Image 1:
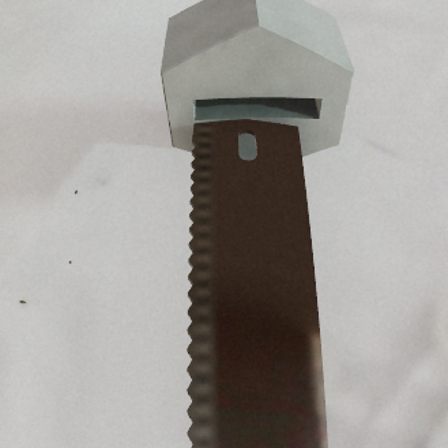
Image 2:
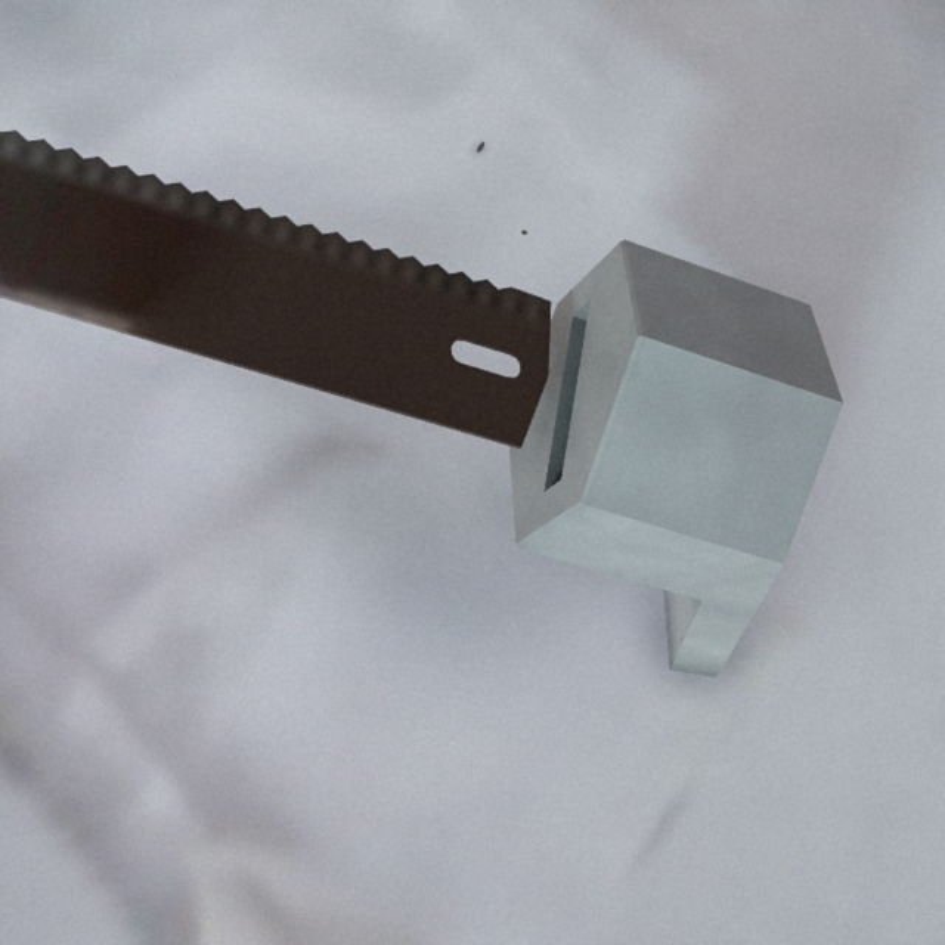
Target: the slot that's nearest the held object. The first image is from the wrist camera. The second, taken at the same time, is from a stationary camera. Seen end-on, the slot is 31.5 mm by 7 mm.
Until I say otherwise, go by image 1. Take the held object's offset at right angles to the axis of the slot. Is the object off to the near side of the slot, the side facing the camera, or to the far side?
far
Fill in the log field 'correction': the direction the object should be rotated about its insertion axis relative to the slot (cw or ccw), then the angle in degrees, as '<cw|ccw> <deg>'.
ccw 4
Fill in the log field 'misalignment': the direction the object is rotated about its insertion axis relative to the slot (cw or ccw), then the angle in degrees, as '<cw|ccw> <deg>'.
cw 4
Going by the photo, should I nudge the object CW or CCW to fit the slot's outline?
Nudge it 4° CCW.
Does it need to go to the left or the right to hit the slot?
right
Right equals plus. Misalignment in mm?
-3.1 mm
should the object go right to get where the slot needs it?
yes
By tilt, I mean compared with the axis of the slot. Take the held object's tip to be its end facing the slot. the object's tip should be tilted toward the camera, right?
no
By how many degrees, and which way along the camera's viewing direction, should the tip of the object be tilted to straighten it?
3° away from the camera
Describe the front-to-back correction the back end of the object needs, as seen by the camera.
Leaning toward the camera
